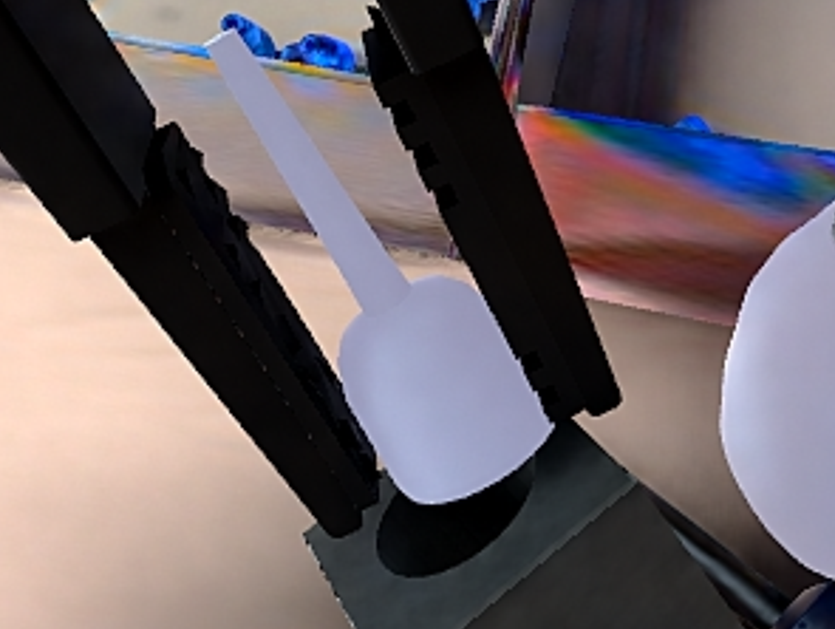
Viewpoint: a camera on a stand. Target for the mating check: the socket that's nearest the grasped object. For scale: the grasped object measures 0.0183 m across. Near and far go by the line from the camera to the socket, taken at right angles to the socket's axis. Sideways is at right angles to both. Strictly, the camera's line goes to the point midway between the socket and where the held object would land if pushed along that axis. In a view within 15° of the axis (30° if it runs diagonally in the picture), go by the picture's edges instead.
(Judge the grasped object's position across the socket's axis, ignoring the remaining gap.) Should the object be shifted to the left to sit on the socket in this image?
Yes
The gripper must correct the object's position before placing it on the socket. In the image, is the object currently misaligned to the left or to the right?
To the right
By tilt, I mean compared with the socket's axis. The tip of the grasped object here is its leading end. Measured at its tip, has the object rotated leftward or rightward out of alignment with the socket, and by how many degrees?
Leftward, 6°
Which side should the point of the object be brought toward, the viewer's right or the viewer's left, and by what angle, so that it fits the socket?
The viewer's right, 6°
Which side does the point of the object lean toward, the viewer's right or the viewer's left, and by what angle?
The viewer's left, 6°
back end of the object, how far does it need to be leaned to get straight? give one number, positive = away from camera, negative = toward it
-7°
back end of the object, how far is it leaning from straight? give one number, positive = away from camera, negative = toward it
+7°
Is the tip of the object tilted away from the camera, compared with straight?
No
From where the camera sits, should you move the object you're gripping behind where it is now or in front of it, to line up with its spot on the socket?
In front
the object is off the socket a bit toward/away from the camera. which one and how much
away, 1.1 mm
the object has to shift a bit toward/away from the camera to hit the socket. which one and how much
toward, 1.1 mm
